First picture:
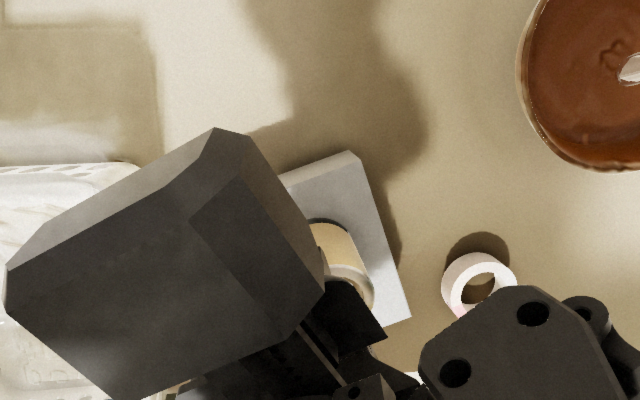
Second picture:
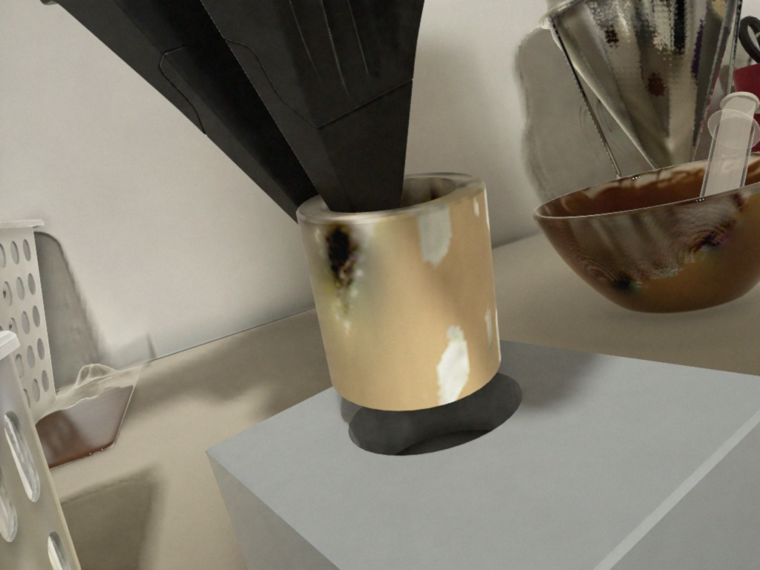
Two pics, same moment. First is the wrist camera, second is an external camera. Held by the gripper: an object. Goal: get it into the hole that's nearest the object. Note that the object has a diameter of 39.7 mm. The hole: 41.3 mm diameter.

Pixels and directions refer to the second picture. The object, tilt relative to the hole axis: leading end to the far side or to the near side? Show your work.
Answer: If it were straight, the object would be seen about 70° from end-on
It's seen about 61° from end-on
Its back end leans 70 - 61 = 9° to the near side, so its leading end points to the far side
So: Far side

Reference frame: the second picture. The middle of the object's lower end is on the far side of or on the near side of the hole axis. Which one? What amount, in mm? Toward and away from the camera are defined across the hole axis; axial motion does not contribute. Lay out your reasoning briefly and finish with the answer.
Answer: The second picture: leading end at [414, 361], hole at [433, 407]
The first picture: leading end at [318, 255], hole at [318, 252]
Let g be the gap along the axis, d the offset away from the second picture's camera, and s the offset to the right in the second picture
s ≈ -1.5 mm
In the second picture it looks 11.2 mm out along the axis: 0.91 g + 0.41 d = 11.2
In the first picture it looks 1.5 mm out along the axis: 0.38 g - 0.81 d + 0.45 s = 1.5
Solving: g = 11.2 mm, d = 2.5 mm
So: 2.5 mm to the far side
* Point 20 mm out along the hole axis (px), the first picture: [322, 267]
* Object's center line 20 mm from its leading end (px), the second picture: [402, 282]
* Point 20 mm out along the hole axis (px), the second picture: [412, 327]
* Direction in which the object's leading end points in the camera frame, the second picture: [0.15, 0.92, 0.35]
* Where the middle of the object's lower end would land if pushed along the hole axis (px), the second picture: [426, 404]
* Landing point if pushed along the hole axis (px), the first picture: [316, 248]

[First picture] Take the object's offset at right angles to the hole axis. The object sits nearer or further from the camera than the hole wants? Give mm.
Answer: Nearer, 2.9 mm.

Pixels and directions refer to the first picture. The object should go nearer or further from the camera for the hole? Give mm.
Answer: Further, 2.9 mm.
